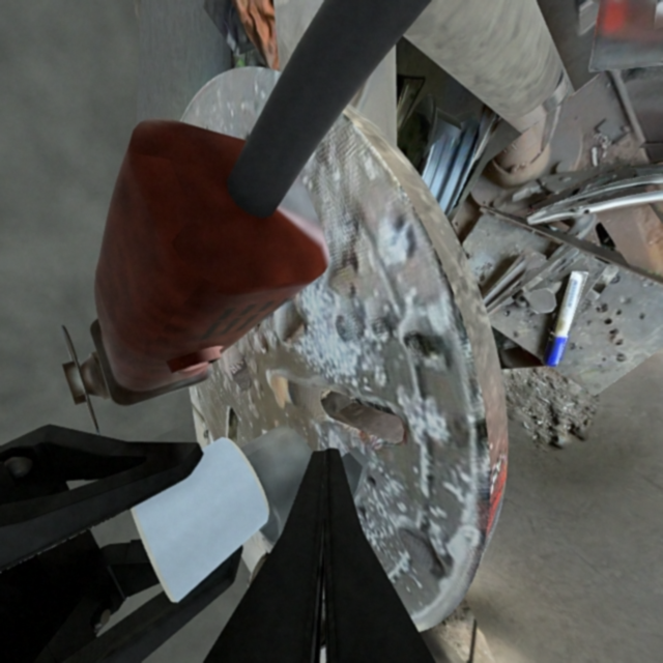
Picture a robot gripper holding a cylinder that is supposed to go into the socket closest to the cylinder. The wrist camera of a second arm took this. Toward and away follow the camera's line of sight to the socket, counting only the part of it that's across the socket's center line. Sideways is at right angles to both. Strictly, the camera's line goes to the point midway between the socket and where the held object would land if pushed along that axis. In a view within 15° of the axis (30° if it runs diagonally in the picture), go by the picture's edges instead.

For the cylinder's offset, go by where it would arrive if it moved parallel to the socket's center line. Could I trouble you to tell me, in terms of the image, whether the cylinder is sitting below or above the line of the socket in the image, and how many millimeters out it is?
Above, 8.6 mm
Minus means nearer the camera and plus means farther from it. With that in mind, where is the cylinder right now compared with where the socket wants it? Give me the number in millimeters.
-9.8 mm
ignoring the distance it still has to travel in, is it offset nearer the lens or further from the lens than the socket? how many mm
nearer the lens, 9.8 mm
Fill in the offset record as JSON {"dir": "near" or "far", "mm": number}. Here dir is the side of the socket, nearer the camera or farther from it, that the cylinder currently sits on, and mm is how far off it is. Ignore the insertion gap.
{"dir": "near", "mm": 9.8}
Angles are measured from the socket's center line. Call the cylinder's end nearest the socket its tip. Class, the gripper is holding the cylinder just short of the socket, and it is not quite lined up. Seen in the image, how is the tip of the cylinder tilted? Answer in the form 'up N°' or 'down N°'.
up 3°
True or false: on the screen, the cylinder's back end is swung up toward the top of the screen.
False
